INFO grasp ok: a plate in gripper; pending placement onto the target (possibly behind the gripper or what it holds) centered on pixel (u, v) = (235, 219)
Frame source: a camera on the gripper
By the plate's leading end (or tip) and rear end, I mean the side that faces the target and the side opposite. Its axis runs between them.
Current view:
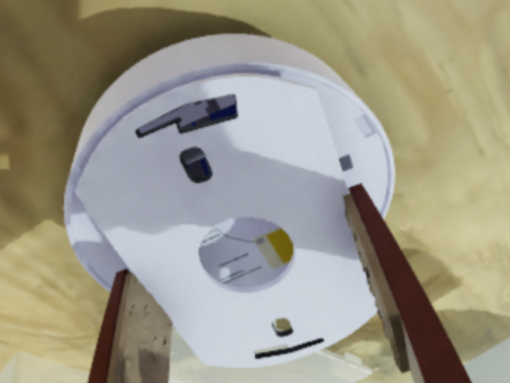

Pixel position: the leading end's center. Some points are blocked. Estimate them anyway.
(245, 253)

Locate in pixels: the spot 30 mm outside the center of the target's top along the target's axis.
(257, 304)

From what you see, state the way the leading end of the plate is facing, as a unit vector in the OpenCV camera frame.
[-0.08, -0.66, 0.75]

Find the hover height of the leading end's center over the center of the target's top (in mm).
13.9

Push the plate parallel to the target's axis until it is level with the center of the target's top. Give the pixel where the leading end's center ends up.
(236, 217)

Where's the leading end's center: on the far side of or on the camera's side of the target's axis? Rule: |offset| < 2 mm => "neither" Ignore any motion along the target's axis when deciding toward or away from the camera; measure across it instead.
neither

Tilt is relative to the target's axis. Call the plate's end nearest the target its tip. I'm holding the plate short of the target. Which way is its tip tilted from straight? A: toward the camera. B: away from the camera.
B

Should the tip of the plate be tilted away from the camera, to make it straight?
No

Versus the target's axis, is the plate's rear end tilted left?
Yes

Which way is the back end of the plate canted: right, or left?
It's canted left.
